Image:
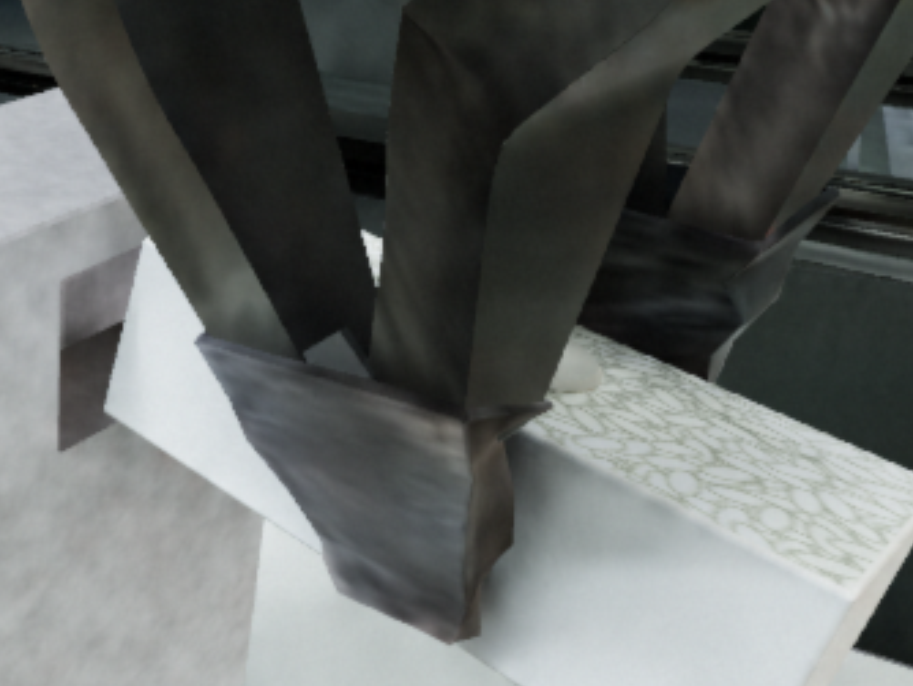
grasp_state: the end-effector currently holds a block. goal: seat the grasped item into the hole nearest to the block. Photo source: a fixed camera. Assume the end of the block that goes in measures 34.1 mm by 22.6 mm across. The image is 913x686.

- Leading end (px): (211, 305)
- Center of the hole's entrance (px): (163, 319)
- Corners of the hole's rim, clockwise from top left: (59, 280), (263, 192), (246, 351), (58, 454)
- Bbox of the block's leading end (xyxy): [100, 208, 313, 411]
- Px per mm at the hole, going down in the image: 8.2
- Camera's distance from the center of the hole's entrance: 14.2 cm
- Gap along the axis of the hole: 1 mm
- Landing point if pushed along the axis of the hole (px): (203, 301)

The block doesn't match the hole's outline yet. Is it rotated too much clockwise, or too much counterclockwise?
It's rotated too much clockwise.

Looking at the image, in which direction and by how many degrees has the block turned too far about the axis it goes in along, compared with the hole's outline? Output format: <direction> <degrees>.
clockwise 12

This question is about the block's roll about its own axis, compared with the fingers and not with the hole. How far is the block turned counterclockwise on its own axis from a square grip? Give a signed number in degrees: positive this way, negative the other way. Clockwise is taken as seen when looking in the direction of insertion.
-11

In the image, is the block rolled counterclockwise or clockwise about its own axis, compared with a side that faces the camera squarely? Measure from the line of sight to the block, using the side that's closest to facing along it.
Counterclockwise

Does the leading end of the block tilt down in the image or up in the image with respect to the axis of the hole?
Up

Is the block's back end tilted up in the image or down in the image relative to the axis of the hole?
Down

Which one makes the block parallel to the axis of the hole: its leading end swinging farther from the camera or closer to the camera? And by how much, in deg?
2 degrees farther

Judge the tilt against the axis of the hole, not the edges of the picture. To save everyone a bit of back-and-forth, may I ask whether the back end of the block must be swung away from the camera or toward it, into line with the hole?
Toward

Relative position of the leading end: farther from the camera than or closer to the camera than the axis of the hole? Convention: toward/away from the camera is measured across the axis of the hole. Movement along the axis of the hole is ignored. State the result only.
Farther

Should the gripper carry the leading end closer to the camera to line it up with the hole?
Yes
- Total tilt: 3 degrees
